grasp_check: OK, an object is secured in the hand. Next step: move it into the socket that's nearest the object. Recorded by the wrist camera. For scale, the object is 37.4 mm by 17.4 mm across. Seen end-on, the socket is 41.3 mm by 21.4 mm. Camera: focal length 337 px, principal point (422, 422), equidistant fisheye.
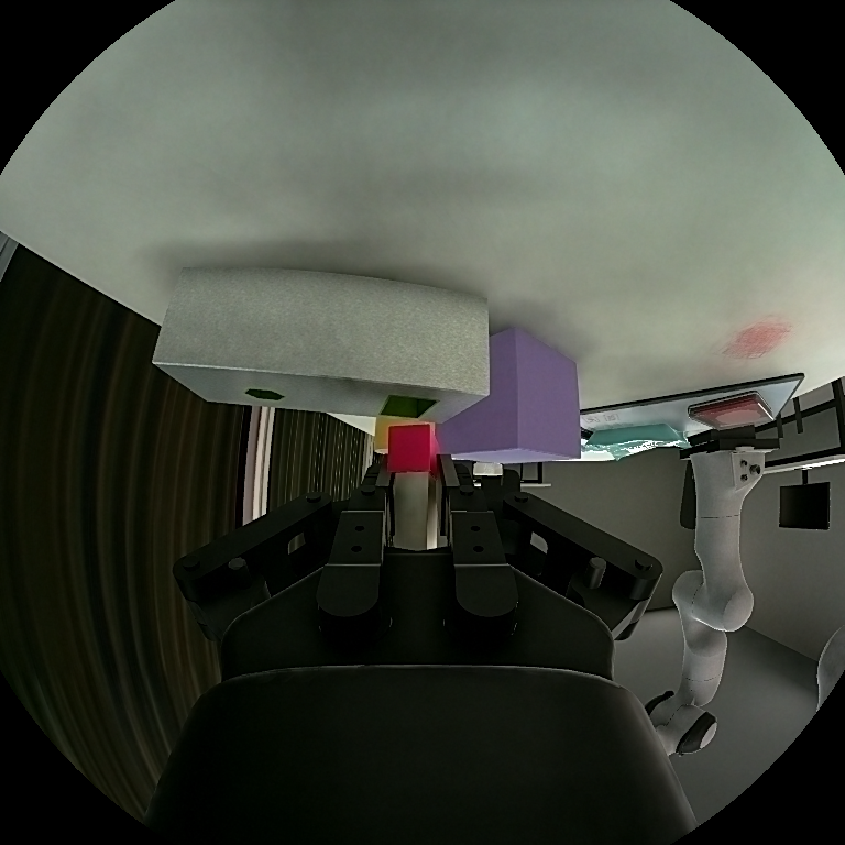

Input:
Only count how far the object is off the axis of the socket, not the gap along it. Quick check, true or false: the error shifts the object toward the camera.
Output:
True

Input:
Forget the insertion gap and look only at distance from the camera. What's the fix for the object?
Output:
Move it away from the camera.

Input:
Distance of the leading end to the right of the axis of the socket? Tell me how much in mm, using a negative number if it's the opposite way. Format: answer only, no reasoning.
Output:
6.0

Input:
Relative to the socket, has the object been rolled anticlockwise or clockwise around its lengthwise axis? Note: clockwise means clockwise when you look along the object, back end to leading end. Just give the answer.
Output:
Anticlockwise

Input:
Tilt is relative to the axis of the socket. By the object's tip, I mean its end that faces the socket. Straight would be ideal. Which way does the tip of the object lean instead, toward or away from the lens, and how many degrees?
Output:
Away from the lens, 9°

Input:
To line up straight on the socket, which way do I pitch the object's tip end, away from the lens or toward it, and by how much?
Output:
Toward the lens, 9°

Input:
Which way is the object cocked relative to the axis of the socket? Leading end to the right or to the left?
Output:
Left

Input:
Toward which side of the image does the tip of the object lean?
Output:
Left

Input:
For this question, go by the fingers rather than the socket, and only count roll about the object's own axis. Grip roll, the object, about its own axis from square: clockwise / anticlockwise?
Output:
Anticlockwise

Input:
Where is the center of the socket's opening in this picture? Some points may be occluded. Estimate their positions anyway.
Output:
(405, 408)

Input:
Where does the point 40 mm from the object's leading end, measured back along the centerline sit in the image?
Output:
(416, 525)

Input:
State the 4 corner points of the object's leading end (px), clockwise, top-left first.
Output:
(388, 426), (429, 423), (439, 447), (406, 448)

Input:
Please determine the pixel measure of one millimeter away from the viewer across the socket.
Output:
0.5

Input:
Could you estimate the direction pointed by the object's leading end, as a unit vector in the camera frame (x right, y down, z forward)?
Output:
[-0.01, -0.94, 0.33]

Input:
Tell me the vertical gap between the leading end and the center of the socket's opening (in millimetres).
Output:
16.3 mm

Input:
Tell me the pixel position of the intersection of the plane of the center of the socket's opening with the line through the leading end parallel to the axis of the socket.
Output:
(418, 403)

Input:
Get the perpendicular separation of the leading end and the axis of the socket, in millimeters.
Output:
12.7 mm
